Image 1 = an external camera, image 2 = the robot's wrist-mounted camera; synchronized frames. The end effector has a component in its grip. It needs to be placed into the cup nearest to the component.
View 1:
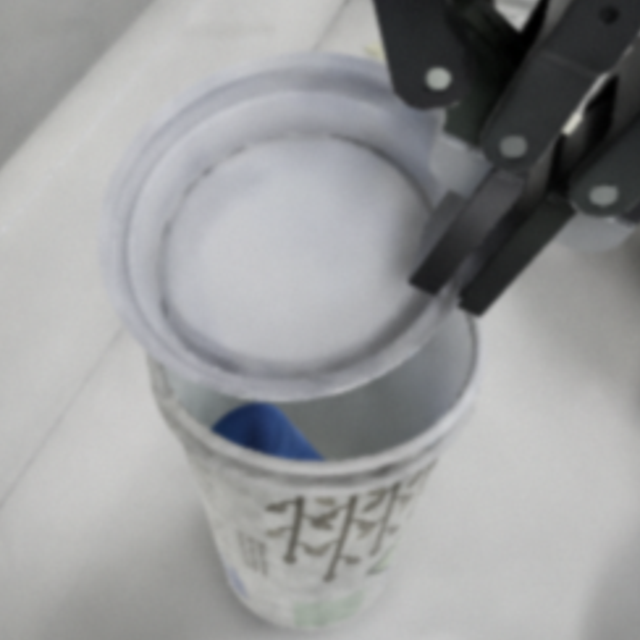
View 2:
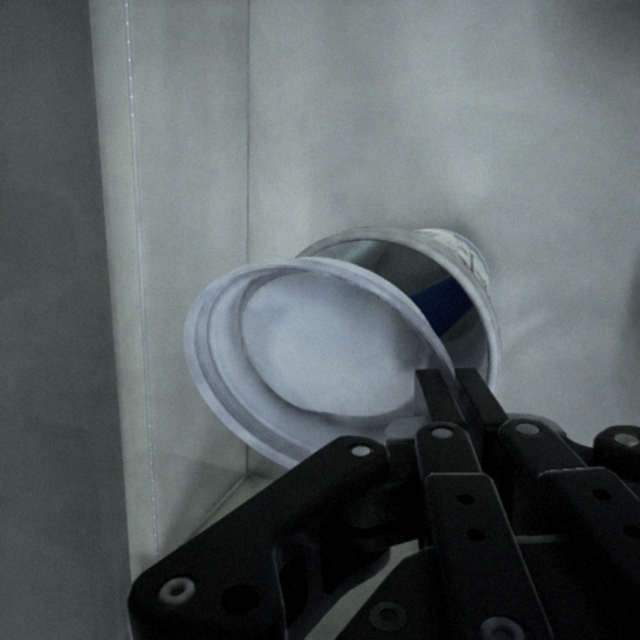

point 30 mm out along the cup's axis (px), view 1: [316, 244]
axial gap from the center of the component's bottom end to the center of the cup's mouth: 1.89 cm
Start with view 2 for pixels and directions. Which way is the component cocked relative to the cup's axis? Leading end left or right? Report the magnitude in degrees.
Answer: 0°
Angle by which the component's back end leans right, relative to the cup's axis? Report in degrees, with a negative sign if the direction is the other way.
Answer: 0
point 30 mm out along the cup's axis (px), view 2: [344, 381]
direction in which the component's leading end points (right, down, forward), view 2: [0.35, -0.59, 0.73]
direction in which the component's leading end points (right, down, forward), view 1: [0.20, 0.31, 0.93]
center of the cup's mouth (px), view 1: [312, 329]
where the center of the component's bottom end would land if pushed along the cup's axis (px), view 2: [351, 333]
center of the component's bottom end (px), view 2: [333, 349]
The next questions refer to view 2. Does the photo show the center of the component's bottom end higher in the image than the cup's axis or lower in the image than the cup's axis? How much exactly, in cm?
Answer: higher, 0.62 cm
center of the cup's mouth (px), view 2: [371, 352]
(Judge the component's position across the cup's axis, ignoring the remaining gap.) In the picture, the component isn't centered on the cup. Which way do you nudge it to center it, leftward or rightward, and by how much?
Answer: Rightward, 7.7 mm
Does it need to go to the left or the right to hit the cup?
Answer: right
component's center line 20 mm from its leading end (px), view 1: [284, 215]
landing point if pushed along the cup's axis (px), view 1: [293, 307]
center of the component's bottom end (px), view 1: [293, 255]
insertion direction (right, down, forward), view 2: [0.37, -0.27, 0.89]
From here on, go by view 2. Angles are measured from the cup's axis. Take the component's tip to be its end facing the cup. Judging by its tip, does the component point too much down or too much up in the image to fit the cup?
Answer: up
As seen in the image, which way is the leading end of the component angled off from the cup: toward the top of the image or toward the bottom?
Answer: top
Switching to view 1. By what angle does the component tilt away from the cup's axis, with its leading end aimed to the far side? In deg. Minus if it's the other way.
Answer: 20
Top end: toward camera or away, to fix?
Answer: away
